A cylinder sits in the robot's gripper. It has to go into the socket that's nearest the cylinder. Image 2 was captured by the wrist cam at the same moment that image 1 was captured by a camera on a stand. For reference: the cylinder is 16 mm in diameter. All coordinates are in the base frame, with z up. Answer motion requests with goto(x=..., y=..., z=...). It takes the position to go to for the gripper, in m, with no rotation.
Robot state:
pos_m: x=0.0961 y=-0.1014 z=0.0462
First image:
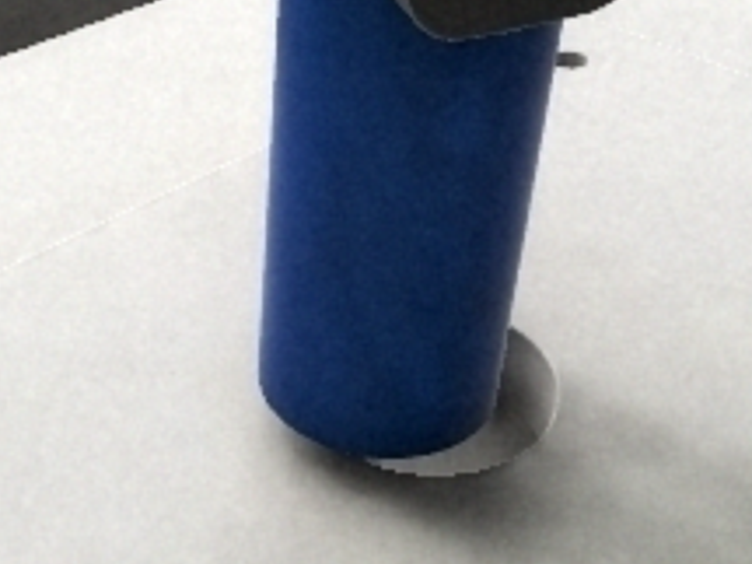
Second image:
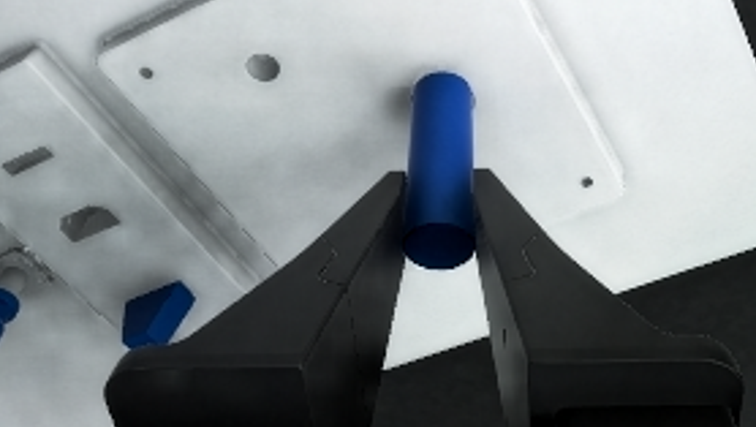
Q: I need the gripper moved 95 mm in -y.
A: goto(x=0.0961, y=-0.1964, z=0.0462)
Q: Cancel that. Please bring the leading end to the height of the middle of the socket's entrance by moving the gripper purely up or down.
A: goto(x=0.0961, y=-0.1014, z=0.0451)
